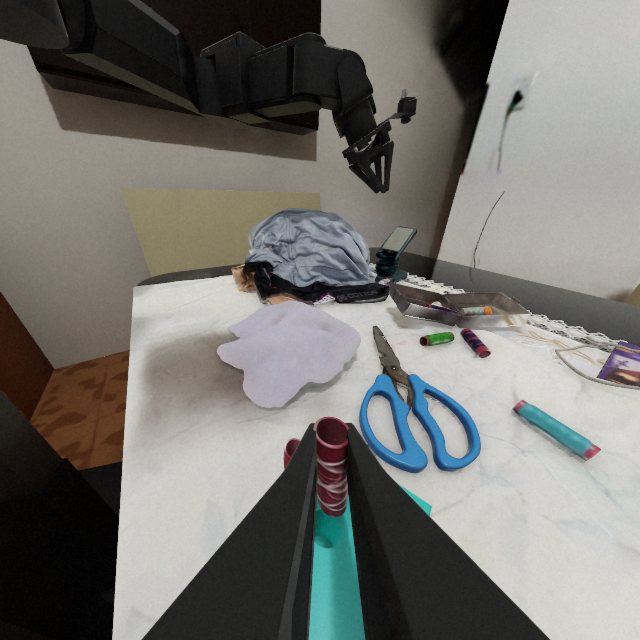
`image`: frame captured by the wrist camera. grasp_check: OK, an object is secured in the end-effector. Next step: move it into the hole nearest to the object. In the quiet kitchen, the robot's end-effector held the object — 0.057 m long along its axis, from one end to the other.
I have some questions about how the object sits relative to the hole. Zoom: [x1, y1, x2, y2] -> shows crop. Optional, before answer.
[270, 430, 420, 580]
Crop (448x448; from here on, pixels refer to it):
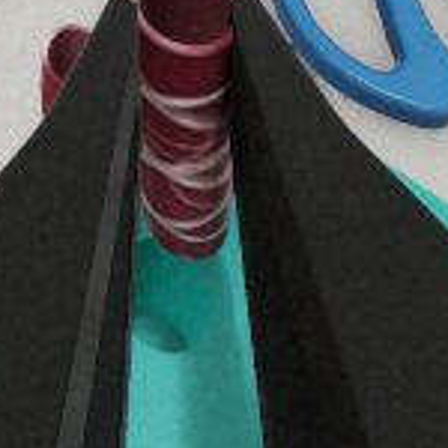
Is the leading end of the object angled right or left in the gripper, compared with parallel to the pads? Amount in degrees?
0°
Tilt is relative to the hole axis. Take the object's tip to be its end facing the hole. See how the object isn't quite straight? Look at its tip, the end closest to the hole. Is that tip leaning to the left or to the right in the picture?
Right
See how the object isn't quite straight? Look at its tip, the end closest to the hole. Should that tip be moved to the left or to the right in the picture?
Left
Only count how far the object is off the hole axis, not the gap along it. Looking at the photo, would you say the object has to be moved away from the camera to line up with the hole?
No
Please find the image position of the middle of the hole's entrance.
(162, 292)
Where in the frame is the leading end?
(185, 211)
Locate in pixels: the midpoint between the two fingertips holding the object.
(182, 11)
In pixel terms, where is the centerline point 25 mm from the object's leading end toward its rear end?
(185, 133)
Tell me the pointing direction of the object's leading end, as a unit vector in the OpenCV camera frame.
[0.03, 0.88, 0.48]
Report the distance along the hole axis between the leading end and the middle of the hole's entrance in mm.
11 mm
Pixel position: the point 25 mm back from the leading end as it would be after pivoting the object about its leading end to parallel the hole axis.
(194, 133)
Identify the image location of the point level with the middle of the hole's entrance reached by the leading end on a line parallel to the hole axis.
(182, 240)
